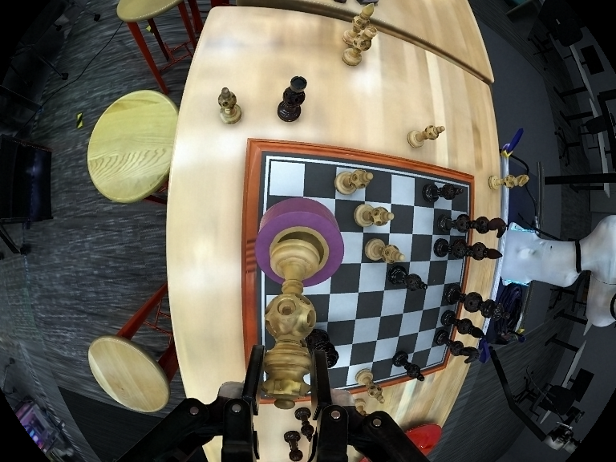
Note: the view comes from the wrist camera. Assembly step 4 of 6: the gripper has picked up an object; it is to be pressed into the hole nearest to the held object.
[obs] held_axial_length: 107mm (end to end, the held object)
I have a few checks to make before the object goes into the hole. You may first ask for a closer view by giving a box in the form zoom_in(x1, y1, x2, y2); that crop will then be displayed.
zoom_in(170, 140, 440, 410)
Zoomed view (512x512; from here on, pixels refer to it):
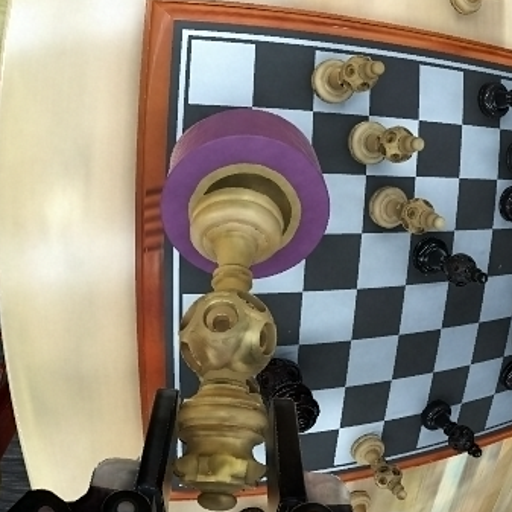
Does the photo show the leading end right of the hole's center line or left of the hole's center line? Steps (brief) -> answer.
Leading end at [237, 220], hole at [245, 215]
Gap along the axis ≈ 18.6 mm
Pushed straight in, it lands at [237, 196]
Its miss has a component of 7.6 px left
Scale that way ≈ 2.31 px/mm
Offset = 7.6 / 2.31 = 3.3 mm
Final answer: left
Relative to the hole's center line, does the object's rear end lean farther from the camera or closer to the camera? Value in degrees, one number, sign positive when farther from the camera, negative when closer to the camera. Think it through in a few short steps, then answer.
Leading end at [237, 220]
50 mm back along its center line: [232, 335]
If it were straight, that would be at [235, 311]
The difference has a component of 27.9 px farther from the camera
At about 2.17 px/mm, that's 27.9 / 2.17 = 12.9 mm
Its rear end leans asin(12.9 / 50) = 15° that way, so its leading end points closer to the camera
Final answer: 15
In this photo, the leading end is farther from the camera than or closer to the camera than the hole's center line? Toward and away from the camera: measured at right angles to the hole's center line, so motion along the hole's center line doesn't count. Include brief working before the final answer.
Leading end at [237, 220], hole at [245, 215]
Gap along the axis ≈ 18.6 mm
Pushed straight in, it lands at [237, 196]
Its miss has a component of 18.4 px closer to the camera
Scale that way ≈ 1.97 px/mm
Offset = 18.4 / 1.97 = 9.3 mm
Final answer: closer
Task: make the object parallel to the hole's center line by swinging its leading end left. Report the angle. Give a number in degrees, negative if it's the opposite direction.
1
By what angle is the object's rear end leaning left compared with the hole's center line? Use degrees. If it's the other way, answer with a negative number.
1
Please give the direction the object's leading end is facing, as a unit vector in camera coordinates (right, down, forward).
[0.00, -0.67, 0.74]
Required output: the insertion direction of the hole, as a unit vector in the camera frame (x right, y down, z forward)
[-0.03, -0.46, 0.89]
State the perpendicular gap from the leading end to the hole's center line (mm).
9.9 mm
